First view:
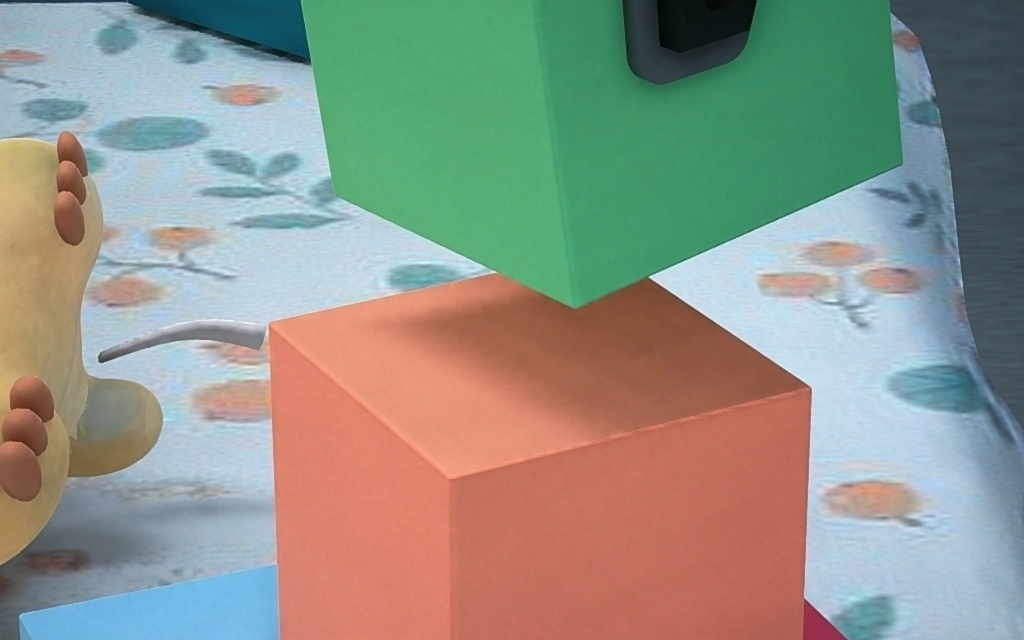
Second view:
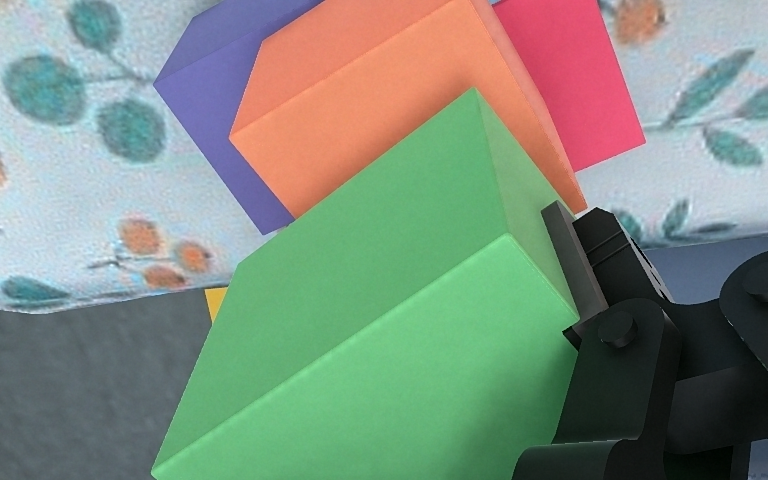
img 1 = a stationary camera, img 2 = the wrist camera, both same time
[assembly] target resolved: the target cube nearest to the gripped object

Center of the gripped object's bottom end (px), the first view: [613, 181]
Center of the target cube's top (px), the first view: [534, 352]
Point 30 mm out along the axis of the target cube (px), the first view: [534, 192]
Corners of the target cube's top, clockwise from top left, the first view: [264, 319], [607, 245], [816, 387], [448, 477]
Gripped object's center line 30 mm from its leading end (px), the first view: [592, 17]
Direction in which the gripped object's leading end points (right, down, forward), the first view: [0.13, 0.89, 0.43]
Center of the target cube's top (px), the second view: [413, 175]
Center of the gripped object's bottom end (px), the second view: [440, 284]
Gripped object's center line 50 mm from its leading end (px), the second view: [448, 420]
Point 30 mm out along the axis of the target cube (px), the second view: [417, 239]
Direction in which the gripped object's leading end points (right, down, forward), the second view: [0.04, -0.46, 0.89]
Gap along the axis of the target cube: 30.0 mm
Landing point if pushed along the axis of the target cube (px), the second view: [434, 217]
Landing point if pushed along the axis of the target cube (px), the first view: [611, 340]
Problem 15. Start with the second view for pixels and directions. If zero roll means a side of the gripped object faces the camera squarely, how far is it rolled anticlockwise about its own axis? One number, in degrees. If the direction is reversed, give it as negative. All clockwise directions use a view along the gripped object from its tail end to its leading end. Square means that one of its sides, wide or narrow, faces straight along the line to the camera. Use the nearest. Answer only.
34.5
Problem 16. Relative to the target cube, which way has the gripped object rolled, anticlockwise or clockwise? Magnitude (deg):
Anticlockwise, 7.1°
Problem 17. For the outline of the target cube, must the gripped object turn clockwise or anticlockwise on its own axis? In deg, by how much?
Clockwise, 7.1°
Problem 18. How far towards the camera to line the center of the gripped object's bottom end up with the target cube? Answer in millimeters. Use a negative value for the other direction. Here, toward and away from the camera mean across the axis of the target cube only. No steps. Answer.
13.8
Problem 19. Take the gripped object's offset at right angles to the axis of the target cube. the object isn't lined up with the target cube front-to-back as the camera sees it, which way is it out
back, away from the camera
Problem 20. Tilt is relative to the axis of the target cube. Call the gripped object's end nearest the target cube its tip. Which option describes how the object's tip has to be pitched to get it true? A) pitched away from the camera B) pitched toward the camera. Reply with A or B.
B
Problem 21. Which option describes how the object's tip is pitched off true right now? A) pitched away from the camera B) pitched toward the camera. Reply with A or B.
A
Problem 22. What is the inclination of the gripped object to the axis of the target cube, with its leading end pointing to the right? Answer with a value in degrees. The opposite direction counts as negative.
1.4
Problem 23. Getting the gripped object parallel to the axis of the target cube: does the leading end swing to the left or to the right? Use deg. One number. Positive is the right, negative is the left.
-1.4
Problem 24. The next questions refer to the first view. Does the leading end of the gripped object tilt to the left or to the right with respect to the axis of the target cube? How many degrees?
Right, 7.6°
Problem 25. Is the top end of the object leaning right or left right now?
Left
